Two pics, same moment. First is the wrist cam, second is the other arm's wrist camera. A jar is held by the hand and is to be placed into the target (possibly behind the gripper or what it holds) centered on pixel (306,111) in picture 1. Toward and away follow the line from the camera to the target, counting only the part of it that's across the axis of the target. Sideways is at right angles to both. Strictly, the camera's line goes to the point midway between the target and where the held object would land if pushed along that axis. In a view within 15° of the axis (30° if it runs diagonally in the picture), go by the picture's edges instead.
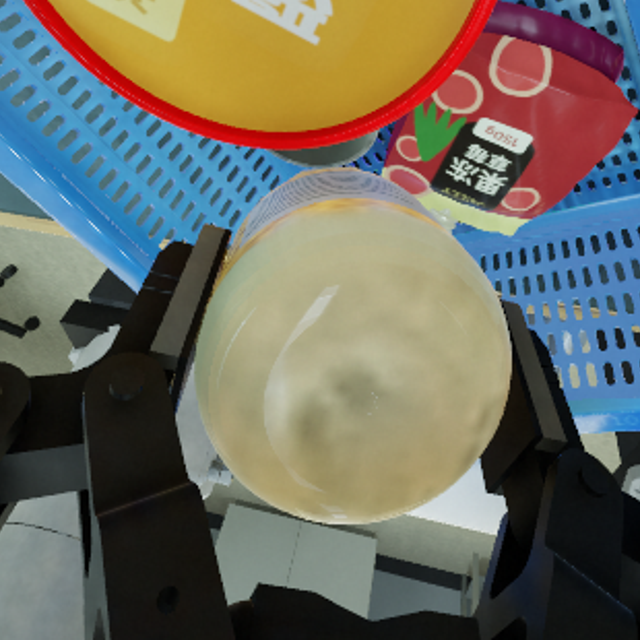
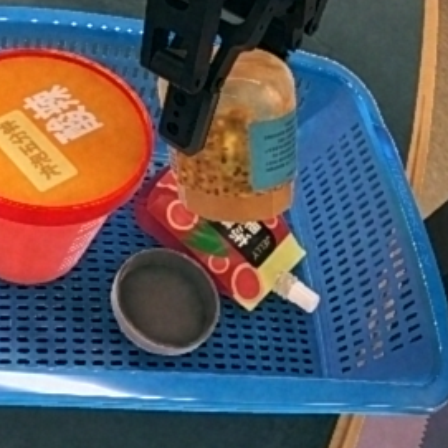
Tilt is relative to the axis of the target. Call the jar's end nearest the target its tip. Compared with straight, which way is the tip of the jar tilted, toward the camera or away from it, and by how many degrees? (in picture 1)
Away from the camera, 34.5°

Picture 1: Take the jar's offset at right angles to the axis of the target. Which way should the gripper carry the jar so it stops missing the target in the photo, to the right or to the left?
It should carry it to the left.

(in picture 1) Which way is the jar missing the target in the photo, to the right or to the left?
It's missing it to the right.

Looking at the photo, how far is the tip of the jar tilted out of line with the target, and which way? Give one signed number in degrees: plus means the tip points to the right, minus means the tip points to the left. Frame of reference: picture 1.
-5.9°

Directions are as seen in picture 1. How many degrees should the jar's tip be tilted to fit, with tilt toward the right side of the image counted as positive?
5.9°
